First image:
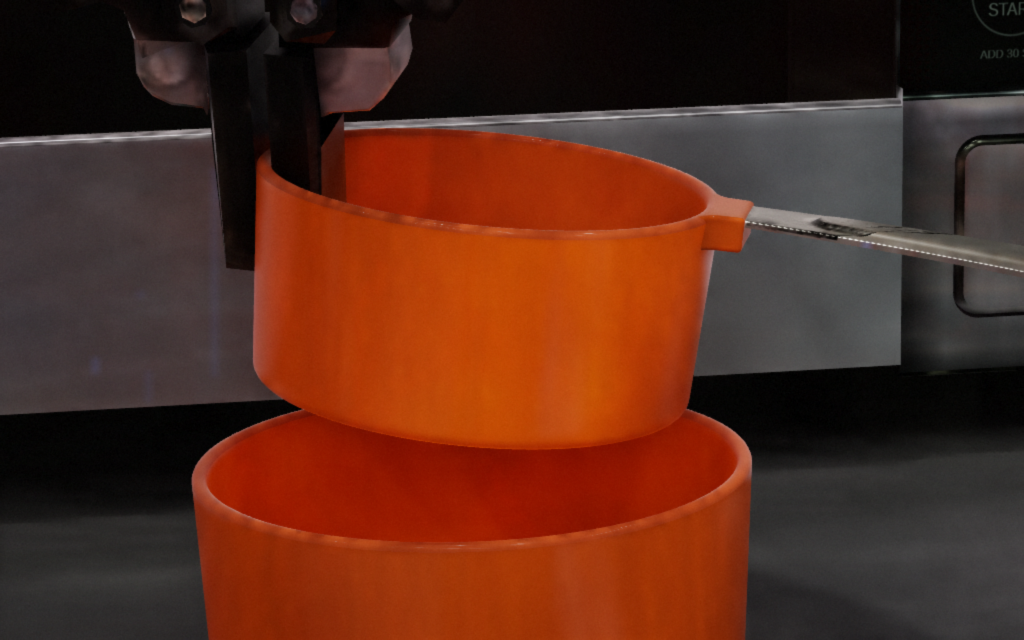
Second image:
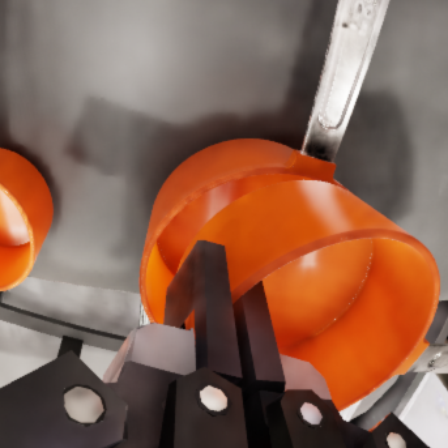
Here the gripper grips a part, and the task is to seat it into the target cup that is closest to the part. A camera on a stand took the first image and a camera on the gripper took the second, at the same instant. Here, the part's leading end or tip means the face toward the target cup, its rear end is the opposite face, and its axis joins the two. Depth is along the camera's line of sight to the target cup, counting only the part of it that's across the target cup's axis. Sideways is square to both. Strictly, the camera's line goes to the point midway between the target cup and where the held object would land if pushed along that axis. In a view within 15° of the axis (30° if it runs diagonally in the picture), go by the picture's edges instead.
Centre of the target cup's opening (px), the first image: (471, 459)
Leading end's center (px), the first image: (470, 385)
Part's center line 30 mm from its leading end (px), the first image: (487, 203)
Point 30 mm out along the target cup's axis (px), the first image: (465, 274)
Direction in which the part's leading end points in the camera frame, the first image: [-0.09, 0.96, 0.25]
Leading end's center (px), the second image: (282, 277)
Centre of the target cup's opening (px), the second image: (266, 285)
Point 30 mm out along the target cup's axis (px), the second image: (287, 342)
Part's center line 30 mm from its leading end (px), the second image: (321, 340)
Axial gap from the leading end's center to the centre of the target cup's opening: 9.5 mm
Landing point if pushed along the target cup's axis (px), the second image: (275, 262)
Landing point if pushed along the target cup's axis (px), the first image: (472, 441)

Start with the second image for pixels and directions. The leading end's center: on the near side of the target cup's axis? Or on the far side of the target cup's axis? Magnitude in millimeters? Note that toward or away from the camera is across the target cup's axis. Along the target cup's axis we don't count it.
Near side, 7.8 mm

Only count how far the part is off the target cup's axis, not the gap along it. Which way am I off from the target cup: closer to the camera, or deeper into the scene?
Closer to the camera.

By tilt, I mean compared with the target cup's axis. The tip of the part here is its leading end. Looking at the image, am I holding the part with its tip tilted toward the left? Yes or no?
Yes

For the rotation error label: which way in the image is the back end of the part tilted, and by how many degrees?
Right, 5°

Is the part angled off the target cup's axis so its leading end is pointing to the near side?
Yes

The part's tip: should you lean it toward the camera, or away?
away

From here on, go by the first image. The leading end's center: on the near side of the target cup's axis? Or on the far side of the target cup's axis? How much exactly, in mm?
Far side, 9.9 mm
